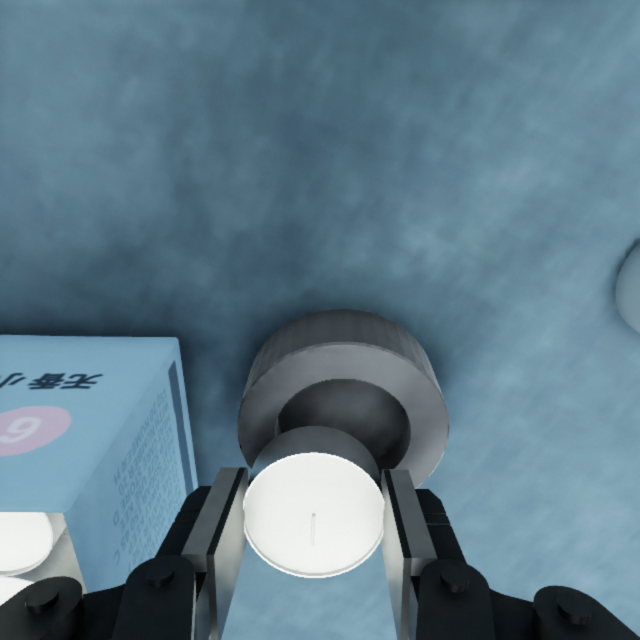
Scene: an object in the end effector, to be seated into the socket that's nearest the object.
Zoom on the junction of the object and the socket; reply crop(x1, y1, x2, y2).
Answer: crop(130, 260, 460, 590)
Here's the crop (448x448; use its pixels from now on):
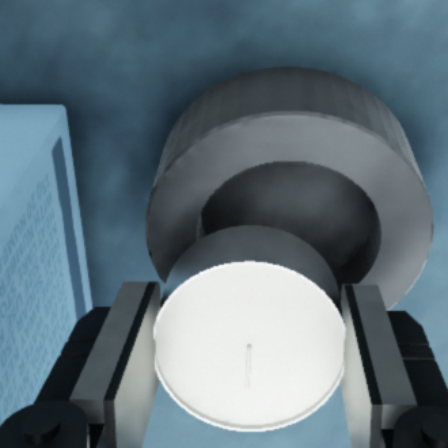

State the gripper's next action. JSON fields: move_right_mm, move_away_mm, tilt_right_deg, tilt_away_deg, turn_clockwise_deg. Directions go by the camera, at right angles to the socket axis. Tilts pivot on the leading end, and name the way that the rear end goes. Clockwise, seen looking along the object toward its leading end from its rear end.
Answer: {"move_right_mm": 8.0, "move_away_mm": -12.8, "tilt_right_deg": 0, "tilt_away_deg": 11, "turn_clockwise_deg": 0}

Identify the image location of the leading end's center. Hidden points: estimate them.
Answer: (251,304)

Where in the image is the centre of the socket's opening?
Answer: (288,239)

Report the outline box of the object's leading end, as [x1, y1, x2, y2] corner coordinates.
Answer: [163, 224, 339, 379]

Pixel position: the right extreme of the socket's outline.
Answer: (381,239)

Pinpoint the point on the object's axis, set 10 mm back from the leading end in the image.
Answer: (250,333)

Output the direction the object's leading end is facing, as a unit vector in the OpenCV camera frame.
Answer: [0.02, -0.25, 0.97]

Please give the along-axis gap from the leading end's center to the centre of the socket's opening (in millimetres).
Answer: 5.9

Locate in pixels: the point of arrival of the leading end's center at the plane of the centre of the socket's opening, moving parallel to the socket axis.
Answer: (252,284)

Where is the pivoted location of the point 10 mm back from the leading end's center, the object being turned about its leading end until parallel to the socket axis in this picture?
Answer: (250,341)

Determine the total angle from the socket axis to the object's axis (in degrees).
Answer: 10.8
